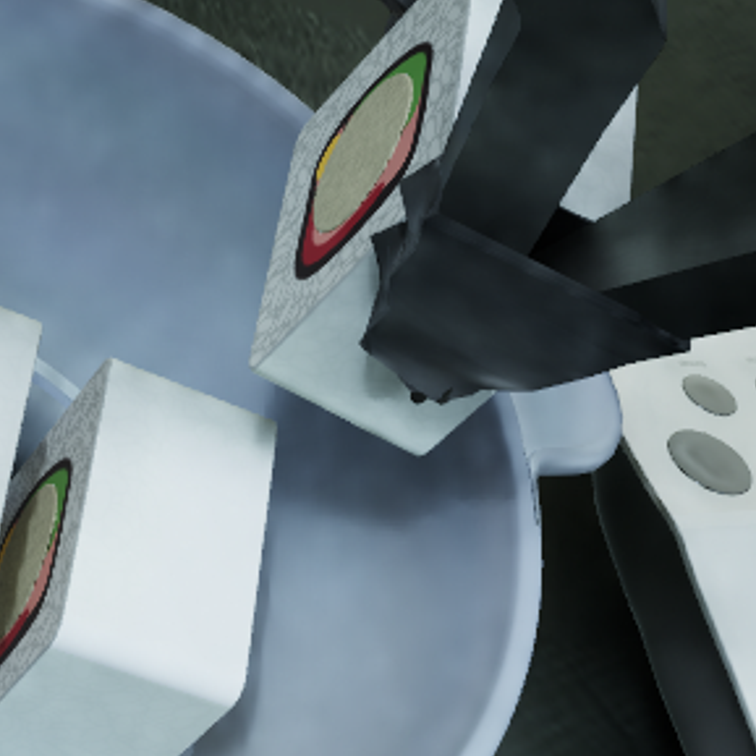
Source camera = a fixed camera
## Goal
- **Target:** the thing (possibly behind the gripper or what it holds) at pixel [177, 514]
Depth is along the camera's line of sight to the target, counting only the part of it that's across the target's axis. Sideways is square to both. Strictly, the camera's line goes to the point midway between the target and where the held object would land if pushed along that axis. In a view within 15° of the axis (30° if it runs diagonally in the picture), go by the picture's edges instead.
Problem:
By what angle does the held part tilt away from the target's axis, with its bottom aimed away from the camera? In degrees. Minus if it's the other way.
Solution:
-3
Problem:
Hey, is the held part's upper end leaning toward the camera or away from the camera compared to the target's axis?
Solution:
Away
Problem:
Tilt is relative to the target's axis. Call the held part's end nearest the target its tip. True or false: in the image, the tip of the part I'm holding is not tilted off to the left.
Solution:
False
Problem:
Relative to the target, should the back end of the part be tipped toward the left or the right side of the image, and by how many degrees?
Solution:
Toward the left side, 3 degrees
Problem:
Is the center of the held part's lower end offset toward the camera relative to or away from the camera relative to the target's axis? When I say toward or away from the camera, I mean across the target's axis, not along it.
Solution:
Away
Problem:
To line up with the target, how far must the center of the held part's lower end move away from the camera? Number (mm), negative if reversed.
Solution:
-19.6
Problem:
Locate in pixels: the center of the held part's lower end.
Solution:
[203, 332]
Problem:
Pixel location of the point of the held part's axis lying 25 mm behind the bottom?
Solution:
[319, 210]
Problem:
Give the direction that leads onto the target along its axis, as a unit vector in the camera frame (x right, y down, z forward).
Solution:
[-0.49, 0.51, 0.71]
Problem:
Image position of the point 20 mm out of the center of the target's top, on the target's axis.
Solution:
[259, 424]
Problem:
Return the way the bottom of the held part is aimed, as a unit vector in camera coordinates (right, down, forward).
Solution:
[-0.54, 0.51, 0.67]
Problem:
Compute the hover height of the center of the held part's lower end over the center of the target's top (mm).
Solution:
3.6 mm
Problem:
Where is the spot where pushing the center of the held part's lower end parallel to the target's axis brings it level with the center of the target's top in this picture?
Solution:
[190, 348]
